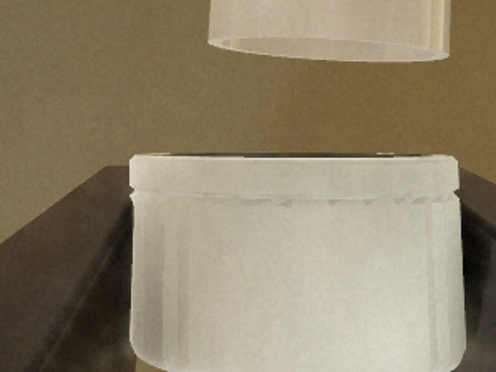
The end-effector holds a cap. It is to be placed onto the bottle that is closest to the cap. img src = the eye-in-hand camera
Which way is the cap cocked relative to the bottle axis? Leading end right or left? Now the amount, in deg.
Left, 4 degrees

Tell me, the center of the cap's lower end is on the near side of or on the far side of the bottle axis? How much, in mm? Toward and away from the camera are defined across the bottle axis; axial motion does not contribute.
Near side, 2 mm

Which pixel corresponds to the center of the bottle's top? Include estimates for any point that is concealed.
(326, 50)

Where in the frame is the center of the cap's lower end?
(290, 154)

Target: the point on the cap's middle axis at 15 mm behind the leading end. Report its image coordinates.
(292, 309)

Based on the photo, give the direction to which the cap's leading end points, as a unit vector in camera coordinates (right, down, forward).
[0.00, -0.99, 0.15]

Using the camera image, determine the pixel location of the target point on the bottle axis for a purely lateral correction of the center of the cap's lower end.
(320, 157)

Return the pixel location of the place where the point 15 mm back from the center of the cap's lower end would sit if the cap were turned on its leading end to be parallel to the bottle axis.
(281, 308)
